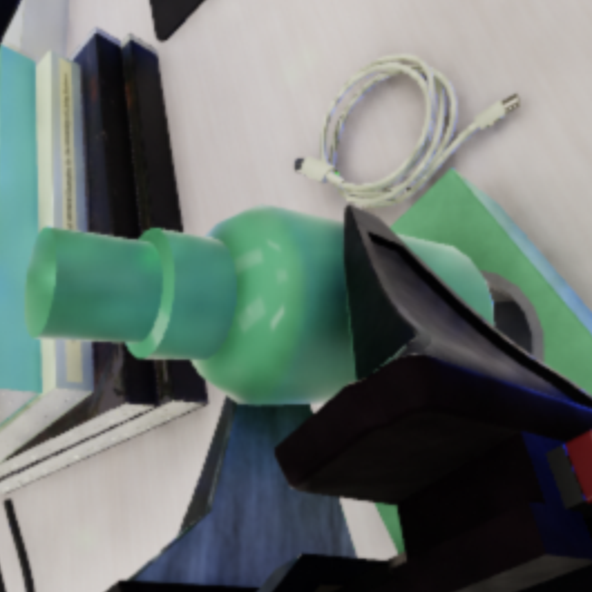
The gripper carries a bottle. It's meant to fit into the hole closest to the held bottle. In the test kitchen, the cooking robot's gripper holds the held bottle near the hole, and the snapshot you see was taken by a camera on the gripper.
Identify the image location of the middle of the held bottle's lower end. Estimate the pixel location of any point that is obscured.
[431, 321]

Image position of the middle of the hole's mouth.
[461, 349]

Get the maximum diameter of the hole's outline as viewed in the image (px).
144 px

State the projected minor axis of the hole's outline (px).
131 px

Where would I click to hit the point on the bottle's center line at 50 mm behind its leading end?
[300, 308]

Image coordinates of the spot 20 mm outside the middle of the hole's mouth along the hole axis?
[432, 339]

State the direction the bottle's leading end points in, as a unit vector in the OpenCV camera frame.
[0.77, 0.11, 0.62]

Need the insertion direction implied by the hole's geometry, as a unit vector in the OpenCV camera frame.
[0.63, 0.22, 0.74]

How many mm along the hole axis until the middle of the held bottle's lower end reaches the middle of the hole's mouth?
25.1 mm

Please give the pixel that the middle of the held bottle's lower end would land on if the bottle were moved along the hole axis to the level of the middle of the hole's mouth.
[468, 335]

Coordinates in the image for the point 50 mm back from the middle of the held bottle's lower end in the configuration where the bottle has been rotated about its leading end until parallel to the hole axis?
[328, 284]

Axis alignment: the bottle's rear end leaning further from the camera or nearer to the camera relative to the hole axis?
Further

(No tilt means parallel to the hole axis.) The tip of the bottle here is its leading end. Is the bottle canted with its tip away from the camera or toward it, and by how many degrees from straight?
Tip toward the camera, 9°

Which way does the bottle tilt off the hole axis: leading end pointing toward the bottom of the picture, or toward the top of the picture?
Up

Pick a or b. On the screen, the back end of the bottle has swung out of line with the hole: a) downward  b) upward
a
